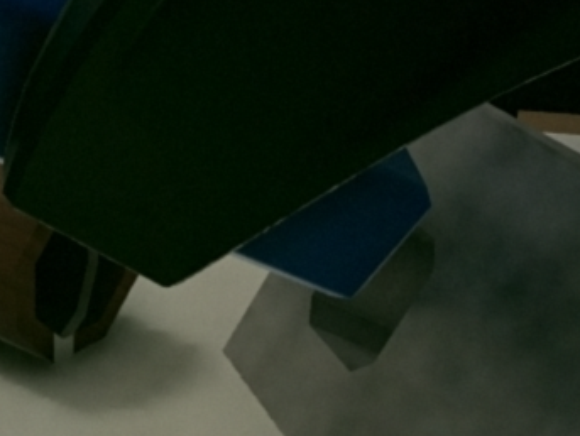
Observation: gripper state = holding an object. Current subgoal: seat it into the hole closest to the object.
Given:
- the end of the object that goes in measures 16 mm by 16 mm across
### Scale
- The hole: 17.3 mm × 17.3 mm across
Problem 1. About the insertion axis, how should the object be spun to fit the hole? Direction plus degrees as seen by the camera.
CCW 16°

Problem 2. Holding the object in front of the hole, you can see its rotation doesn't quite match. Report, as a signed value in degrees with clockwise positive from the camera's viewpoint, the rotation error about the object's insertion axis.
+16 degrees

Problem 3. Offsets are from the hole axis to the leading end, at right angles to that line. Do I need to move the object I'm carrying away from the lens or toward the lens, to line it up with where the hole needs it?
I need to move it away from the lens.

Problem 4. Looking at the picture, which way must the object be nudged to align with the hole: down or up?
Down

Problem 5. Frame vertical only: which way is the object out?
Toward the top
